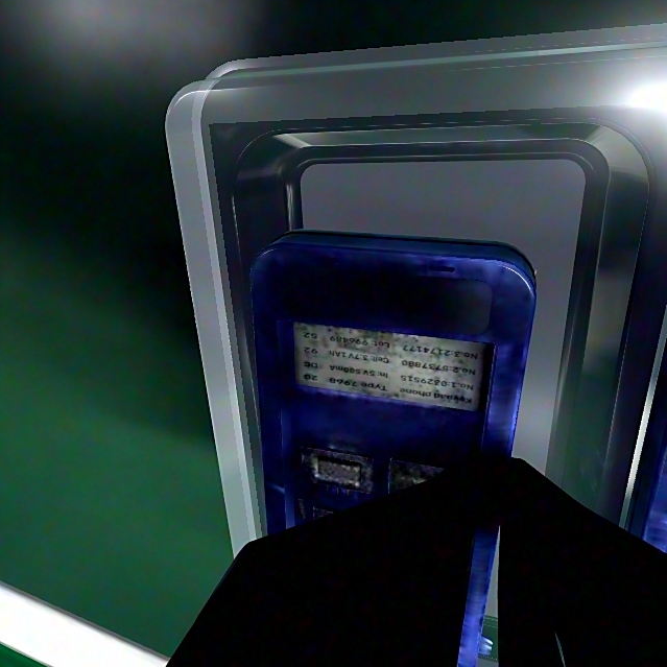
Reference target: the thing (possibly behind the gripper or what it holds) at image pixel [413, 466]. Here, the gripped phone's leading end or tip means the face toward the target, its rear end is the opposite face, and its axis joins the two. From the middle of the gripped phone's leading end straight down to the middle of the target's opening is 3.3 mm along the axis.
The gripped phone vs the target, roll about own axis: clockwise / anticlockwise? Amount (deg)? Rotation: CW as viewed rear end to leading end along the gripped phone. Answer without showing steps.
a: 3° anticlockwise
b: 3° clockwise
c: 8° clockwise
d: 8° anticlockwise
b

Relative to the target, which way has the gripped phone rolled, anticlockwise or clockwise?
clockwise

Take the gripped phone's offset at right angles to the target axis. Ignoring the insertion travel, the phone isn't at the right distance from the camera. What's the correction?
Bring it closer to the camera.

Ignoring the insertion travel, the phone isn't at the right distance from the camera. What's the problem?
It's too far from the camera.

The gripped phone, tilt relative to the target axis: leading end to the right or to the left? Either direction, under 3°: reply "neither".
neither

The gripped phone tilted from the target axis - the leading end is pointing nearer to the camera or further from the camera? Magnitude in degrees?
1° further

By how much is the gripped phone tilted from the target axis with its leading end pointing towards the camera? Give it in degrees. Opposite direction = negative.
-1
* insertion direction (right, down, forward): [0.30, -0.39, 0.87]
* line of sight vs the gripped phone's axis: 41°
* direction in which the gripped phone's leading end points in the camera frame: [0.28, -0.38, 0.88]
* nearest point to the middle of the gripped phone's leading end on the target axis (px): (410, 475)
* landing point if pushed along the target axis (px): (392, 479)
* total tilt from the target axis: 1°
